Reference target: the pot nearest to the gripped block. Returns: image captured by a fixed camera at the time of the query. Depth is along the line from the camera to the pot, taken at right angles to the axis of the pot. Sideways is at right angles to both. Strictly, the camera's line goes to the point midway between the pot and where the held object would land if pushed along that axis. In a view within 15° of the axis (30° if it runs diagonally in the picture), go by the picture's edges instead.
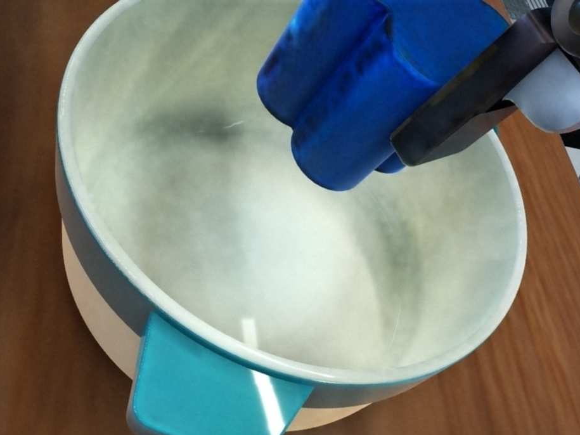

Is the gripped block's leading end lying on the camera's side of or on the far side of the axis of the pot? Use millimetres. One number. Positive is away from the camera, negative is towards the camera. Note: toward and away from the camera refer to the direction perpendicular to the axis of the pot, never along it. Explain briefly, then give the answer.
Lower end at [336, 118], pot at [323, 140]
Gap along the axis ≈ 5.9 mm
Pushed straight in, it lands at [326, 133]
Its miss has a component of 8.0 px away from the camera
Scale that way ≈ 2.69 px/mm
Offset = 8.0 / 2.69 = 3.0 mm
=> 3.0

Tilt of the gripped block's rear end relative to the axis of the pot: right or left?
right

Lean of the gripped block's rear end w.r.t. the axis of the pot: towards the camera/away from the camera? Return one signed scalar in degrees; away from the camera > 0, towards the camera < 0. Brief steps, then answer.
If it were straight, the gripped block would be seen about 50° from end-on
It's seen about 47° from end-on
Its rear end leans 50 - 47 = 3° towards the camera, so its lower end points away from the camera
=> -3
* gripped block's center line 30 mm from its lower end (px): [408, 37]
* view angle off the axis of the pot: 47 deg
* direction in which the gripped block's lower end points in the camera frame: [-0.46, 0.38, 0.80]
